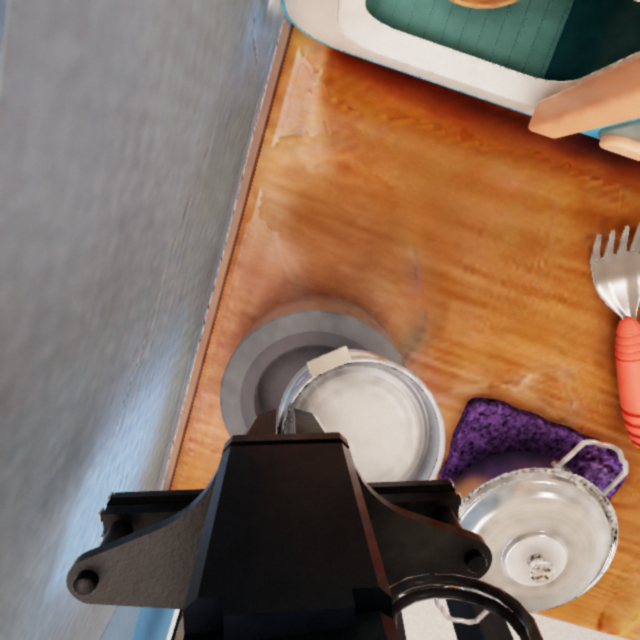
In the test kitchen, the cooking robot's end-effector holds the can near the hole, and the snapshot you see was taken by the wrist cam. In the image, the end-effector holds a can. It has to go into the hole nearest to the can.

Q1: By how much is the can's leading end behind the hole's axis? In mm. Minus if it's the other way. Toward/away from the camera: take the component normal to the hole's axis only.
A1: -10

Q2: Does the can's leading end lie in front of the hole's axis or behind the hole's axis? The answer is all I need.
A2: in front

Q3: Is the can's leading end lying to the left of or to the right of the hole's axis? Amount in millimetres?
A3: right, 17 mm

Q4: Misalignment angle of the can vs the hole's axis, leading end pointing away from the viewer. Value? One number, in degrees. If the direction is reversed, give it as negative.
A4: +14.0

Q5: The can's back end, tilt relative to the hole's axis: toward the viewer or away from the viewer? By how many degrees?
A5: toward, 14.0 deg
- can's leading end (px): (349, 421)
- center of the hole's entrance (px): (315, 403)
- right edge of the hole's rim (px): (378, 402)
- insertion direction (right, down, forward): [0.02, -0.27, 0.96]
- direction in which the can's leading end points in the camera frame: [-0.08, -0.02, 1.00]
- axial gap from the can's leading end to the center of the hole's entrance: 38 mm
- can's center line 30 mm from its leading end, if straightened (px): (353, 458)
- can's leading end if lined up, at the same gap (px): (314, 440)
